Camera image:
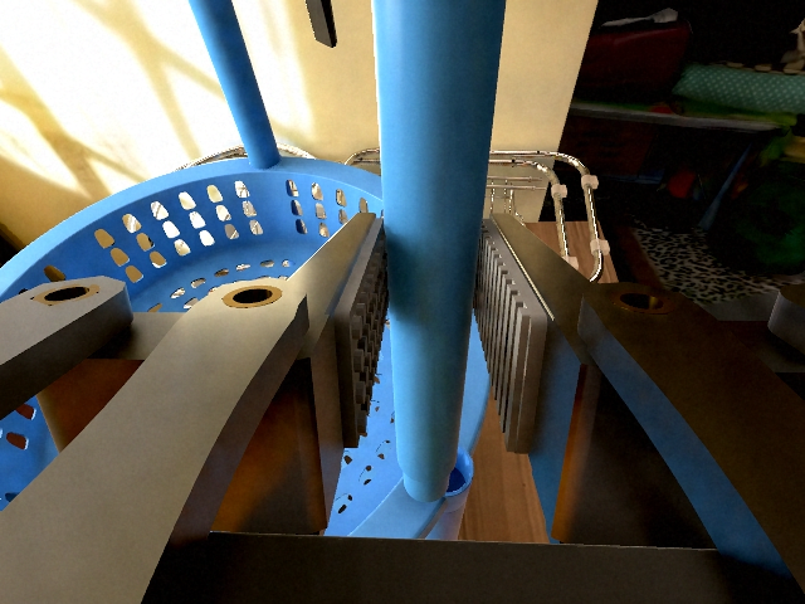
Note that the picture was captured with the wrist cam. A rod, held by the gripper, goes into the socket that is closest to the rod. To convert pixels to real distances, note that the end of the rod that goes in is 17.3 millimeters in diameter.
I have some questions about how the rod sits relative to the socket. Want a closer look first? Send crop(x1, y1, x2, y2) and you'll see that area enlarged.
crop(360, 380, 540, 560)
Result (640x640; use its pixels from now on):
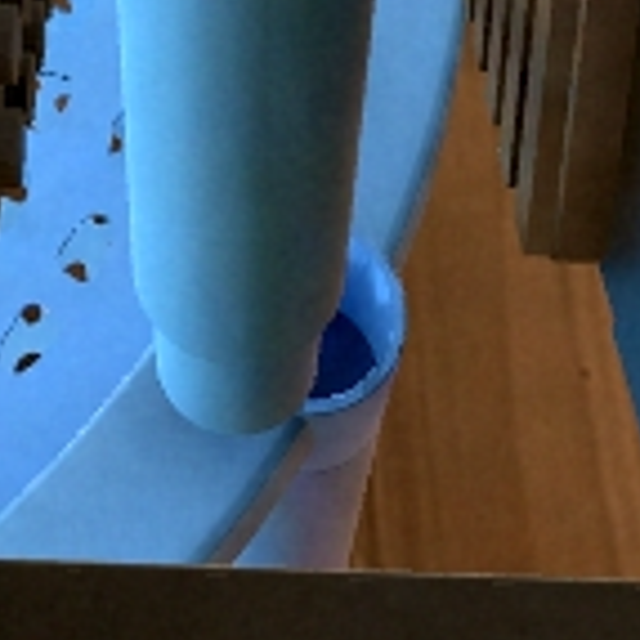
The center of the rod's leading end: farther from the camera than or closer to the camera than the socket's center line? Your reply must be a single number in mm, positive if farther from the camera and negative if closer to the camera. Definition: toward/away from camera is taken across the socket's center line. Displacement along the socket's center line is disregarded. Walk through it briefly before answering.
Leading end at (236, 360), socket at (305, 310)
Gap along the axis ≈ 7.9 mm
Pushed straight in, it lands at (237, 380)
Its miss has a component of 73.7 px closer to the camera
Scale that way ≈ 9.14 px/mm
Offset = 73.7 / 9.14 = 8.1 mm
Final answer: -8.1
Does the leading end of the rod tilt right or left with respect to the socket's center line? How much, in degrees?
left, 1 degree
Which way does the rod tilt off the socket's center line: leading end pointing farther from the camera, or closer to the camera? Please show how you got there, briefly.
Leading end at (236, 360)
50 mm back along its center line: (243, 69)
If it were straight, that would be at (228, 187)
The difference has a component of 124.0 px farther from the camera
At about 11.15 px/mm, that's 124.0 / 11.15 = 11.1 mm
Its back end leans asin(11.1 / 50) = 13° that way, so its leading end points closer to the camera
Final answer: closer
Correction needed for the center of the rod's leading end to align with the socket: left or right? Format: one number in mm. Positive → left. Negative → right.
-7.6
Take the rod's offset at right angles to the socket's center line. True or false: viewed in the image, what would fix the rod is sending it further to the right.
True
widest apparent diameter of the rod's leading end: 161 px
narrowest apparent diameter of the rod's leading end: 150 px
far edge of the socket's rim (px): (306, 225)
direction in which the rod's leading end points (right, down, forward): [0.02, 0.76, 0.64]
